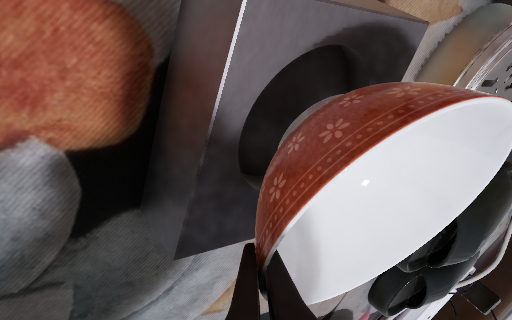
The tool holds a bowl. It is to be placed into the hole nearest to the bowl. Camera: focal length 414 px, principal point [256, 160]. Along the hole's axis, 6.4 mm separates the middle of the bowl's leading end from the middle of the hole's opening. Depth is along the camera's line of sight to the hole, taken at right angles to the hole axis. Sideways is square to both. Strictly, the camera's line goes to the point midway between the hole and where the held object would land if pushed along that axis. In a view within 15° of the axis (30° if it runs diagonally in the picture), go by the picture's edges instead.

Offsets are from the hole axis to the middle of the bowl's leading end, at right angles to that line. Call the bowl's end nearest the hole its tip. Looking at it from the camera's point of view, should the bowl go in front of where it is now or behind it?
front

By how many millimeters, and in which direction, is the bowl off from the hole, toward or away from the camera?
4.2 mm away from the camera

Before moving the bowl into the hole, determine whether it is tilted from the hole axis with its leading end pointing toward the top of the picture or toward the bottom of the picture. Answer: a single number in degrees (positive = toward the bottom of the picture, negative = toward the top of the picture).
-10

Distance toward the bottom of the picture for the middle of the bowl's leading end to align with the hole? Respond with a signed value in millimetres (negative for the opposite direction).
-0.2
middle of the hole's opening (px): [308, 125]
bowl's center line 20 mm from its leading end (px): [348, 167]
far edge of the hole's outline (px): [341, 151]
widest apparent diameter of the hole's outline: 171 px
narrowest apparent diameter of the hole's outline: 99 px
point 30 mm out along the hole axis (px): [357, 162]
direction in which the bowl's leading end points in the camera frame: [-0.45, -0.68, 0.58]
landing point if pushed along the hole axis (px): [312, 128]
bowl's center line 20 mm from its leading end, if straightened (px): [354, 161]
